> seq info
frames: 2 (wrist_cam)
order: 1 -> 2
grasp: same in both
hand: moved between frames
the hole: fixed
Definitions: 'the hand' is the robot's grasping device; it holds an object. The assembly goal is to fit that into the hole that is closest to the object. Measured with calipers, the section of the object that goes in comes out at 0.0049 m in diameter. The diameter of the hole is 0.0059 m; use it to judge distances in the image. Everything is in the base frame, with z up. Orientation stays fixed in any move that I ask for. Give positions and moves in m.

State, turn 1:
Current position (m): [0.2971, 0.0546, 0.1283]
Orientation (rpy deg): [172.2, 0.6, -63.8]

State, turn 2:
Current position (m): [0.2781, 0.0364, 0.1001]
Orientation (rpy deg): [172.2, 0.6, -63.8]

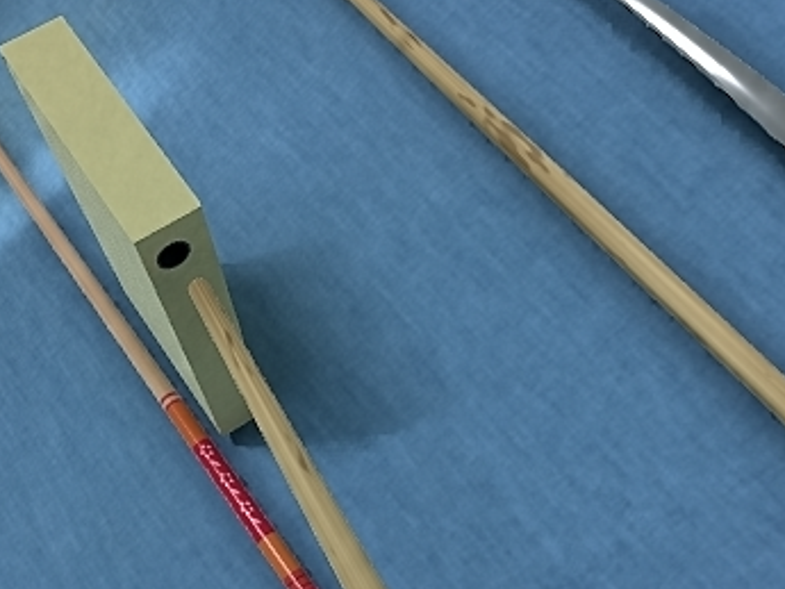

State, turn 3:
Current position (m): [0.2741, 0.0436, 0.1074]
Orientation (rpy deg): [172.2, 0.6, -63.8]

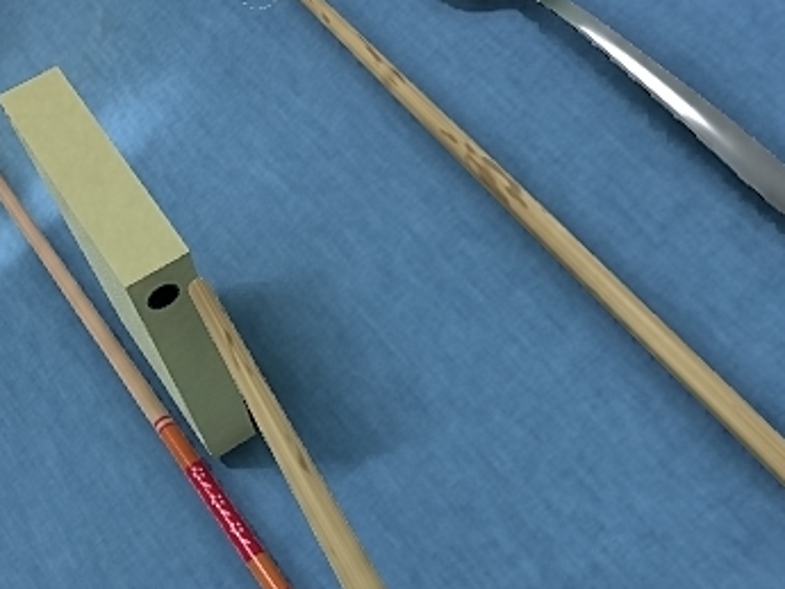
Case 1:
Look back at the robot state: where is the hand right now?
[0.2741, 0.0436, 0.1074]

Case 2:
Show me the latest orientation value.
[172.2, 0.6, -63.8]

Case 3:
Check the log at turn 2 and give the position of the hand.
[0.2781, 0.0364, 0.1001]
